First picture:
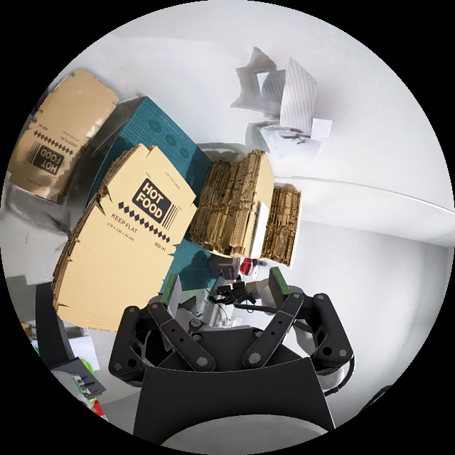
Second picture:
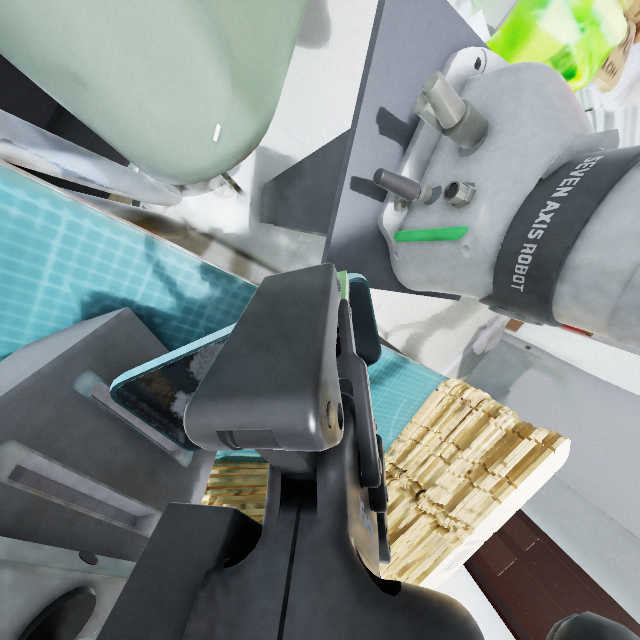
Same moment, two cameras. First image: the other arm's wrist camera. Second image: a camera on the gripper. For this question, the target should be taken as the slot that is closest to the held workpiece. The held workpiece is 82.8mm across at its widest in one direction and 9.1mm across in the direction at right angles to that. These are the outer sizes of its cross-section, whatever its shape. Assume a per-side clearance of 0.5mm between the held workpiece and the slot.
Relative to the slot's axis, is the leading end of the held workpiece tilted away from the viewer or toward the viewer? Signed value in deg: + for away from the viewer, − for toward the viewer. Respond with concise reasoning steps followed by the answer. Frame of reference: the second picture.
If it were straight, the held workpiece would be seen about 44° from end-on
It's seen about 54° from end-on
Its back end leans 54 - 44 = 10° away from the viewer, so its leading end points toward the viewer
So: -10

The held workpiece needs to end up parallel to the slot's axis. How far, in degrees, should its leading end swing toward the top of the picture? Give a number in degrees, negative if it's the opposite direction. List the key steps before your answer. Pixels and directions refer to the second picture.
Leading end at (153, 423)
50 mm back along its center line: (225, 389)
If it were straight, that would be at (222, 404)
The difference has a component of 14.5 px toward the top of the picture
At about 1.56 px/mm, that's 14.5 / 1.56 = 9.3 mm
Its back end leans asin(9.3 / 50) = 11° that way, so its leading end points toward the bottom of the picture
So: 11

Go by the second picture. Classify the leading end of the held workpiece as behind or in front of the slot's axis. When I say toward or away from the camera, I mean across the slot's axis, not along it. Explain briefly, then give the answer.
The second picture: leading end at (153, 423), slot at (145, 426)
The first picture: leading end at (223, 275), slot at (222, 273)
Let g be the gap along the axis, d the offset away from the second picture's camera, and s the offset downward in the second picture
s ≈ -0.3 mm
In the second picture it looks 4.3 mm out along the axis: 0.68 g + 0.73 d = 4.3
In the first picture it looks 9.7 mm out along the axis: 0.83 g - 0.27 d - 0.49 s = 9.7
Solving: g = 10.3 mm, d = -3.7 mm
So: In front

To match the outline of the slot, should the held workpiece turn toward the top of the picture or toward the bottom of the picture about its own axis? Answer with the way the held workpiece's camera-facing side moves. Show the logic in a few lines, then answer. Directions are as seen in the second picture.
Across its leading end, its midline runs from (109, 391) to (187, 447)
Matched to the slot, that would run from (110, 390) to (186, 448)
So it's rolled about 2° toward the bottom of the picture
So: Up

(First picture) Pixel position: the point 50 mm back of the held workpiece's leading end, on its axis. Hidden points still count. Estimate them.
(219, 283)

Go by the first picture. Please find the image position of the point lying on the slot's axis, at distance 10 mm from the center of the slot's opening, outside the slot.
(222, 274)

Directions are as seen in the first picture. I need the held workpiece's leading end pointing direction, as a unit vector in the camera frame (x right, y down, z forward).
[0.36, -0.63, 0.69]

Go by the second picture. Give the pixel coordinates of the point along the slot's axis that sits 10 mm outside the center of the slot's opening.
(158, 422)

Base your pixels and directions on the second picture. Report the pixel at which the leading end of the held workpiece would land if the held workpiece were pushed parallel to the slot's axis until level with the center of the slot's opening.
(139, 426)

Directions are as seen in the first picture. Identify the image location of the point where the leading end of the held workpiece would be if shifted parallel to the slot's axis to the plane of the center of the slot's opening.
(223, 273)
